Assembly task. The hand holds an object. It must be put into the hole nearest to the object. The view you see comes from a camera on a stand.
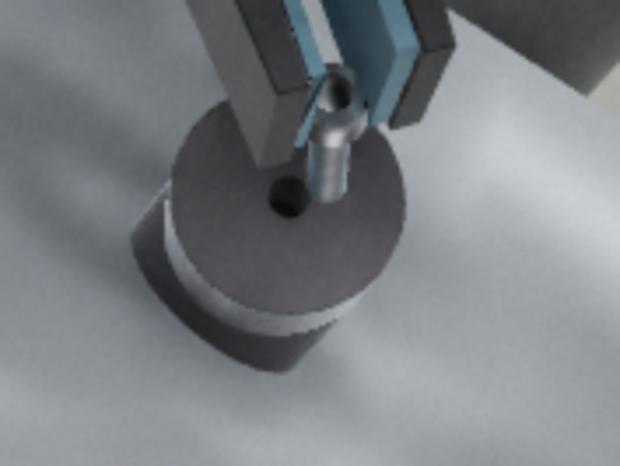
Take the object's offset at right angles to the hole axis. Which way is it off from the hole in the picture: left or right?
Right
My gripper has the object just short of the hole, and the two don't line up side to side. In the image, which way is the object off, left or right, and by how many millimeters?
Right, 3.7 mm
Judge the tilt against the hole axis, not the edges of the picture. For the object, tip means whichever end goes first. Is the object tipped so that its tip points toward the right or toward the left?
Its tip points toward the right.
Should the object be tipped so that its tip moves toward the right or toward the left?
Its tip should move toward the left.
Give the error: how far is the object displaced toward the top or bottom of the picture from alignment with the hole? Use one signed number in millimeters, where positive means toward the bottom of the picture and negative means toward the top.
+1.6 mm
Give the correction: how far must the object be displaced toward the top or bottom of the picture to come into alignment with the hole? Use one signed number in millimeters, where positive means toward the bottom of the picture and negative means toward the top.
-1.6 mm
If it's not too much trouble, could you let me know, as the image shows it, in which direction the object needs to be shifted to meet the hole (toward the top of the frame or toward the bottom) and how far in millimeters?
Toward the top of the frame, 1.6 mm
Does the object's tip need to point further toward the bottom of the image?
No
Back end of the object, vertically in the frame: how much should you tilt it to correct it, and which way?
14°, down
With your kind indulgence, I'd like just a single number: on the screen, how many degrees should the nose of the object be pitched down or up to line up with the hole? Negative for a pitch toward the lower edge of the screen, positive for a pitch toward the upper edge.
+14°
